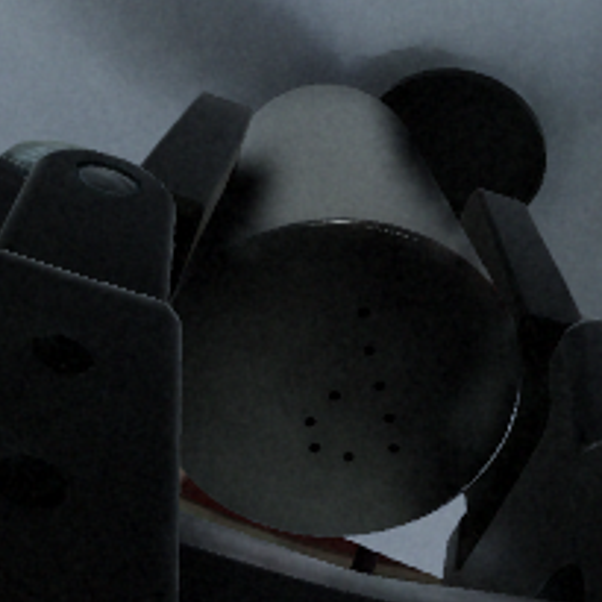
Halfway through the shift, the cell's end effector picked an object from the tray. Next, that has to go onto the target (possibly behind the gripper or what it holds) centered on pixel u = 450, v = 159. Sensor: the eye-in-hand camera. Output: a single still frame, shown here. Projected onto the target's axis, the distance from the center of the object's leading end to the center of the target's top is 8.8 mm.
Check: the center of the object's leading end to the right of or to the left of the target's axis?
left
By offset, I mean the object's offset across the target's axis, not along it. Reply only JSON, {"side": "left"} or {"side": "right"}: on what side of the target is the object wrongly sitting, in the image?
{"side": "left"}
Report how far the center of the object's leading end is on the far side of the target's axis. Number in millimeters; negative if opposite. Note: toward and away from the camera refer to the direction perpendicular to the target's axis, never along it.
6.0
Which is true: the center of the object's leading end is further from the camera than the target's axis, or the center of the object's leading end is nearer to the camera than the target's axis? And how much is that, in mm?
further, 6.0 mm
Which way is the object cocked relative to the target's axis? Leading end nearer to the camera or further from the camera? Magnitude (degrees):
further, 25°
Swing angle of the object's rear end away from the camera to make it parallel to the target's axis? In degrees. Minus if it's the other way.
25
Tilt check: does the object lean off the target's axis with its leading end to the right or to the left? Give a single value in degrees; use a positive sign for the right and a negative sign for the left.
-9
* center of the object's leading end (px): (325, 176)
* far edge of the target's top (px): (420, 228)
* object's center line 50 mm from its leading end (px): (331, 281)
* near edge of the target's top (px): (482, 80)
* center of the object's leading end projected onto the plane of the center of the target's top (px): (338, 148)
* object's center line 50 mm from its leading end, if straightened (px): (216, 390)
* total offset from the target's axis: 19.7 mm
